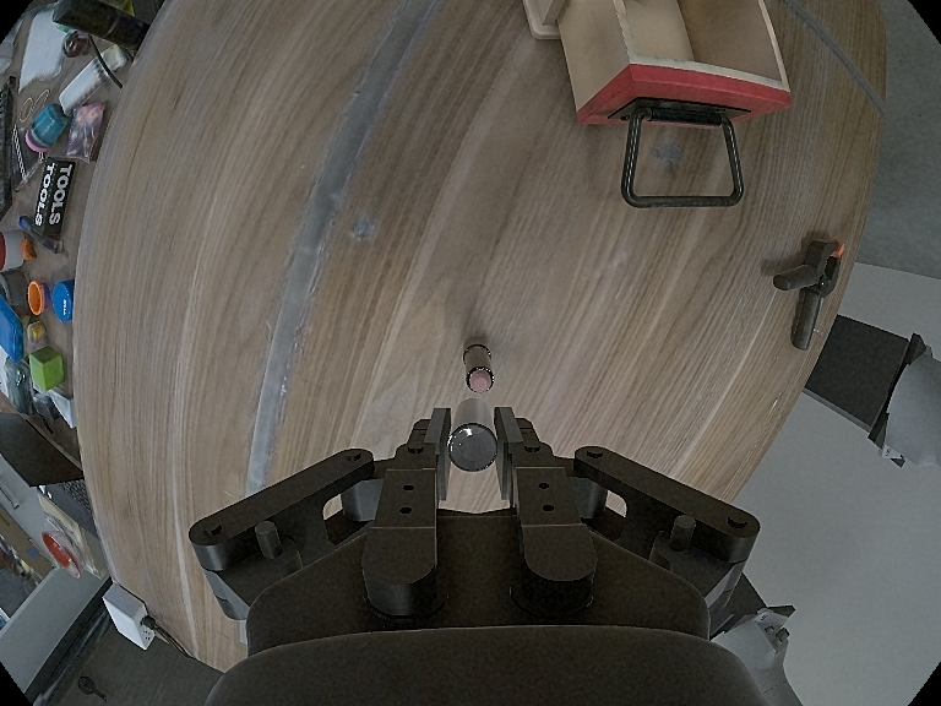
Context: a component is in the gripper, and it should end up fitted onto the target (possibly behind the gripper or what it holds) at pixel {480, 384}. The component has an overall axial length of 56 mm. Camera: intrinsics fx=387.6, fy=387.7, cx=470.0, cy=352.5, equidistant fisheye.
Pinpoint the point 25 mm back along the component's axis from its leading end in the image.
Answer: [473, 428]
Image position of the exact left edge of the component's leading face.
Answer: [454, 418]
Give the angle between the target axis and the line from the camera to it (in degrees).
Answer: 22.0
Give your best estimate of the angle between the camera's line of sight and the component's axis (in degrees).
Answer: 11.6
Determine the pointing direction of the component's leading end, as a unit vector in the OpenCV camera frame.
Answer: [0.01, -0.04, 1.00]
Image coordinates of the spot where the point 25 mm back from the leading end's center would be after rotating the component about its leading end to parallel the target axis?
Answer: [475, 442]
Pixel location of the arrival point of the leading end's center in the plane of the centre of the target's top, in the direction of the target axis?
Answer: [471, 396]
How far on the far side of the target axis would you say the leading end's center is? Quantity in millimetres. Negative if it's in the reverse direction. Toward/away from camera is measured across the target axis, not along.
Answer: 6.4
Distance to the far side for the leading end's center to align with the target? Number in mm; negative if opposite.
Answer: -6.4
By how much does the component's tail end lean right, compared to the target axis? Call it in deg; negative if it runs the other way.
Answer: -0.5
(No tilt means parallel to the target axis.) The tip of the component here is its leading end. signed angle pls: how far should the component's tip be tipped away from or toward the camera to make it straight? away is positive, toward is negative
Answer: -15.2°
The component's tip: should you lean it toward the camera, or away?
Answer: toward
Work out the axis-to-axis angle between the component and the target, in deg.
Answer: 15.2
